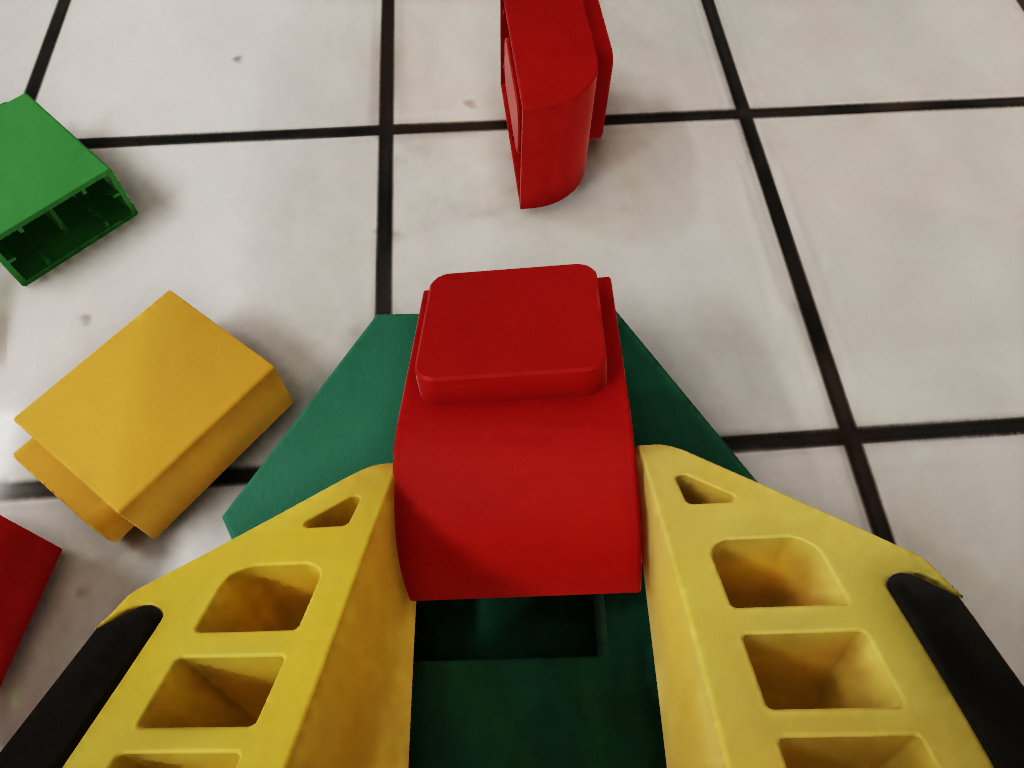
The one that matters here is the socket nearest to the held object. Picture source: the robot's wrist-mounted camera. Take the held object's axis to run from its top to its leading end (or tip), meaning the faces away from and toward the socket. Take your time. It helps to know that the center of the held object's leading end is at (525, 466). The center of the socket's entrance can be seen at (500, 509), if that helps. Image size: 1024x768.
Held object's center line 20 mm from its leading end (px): (512, 371)
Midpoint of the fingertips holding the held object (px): (517, 472)
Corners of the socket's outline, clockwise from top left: (410, 386), (585, 383), (609, 656), (398, 662)
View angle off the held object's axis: 43°
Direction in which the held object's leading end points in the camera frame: [0.10, 0.75, 0.65]
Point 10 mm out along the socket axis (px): (500, 488)
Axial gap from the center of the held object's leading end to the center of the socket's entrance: 11.3 mm
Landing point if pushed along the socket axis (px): (523, 491)
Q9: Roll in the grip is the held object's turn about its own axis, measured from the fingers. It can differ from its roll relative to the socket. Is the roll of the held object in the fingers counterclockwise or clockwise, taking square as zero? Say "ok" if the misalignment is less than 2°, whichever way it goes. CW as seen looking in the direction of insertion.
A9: ok
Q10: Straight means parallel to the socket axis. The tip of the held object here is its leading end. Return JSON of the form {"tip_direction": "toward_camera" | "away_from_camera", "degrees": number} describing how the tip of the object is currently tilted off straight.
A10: {"tip_direction": "toward_camera", "degrees": 20}
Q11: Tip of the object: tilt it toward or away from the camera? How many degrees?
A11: Away, 20°
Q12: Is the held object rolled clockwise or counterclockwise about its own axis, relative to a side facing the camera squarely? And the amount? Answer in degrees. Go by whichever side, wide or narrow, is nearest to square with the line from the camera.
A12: Clockwise, 6°
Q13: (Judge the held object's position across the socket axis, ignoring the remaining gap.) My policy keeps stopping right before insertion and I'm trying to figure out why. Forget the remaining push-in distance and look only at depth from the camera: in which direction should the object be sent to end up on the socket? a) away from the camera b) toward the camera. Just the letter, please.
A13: b
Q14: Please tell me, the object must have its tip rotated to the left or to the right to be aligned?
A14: To the left.
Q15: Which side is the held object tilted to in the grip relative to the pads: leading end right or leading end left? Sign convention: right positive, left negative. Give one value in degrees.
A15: 0
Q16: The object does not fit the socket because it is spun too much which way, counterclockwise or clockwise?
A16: clockwise
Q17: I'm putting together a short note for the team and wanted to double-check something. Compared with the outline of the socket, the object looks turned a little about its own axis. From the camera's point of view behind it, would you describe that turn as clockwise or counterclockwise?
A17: Clockwise
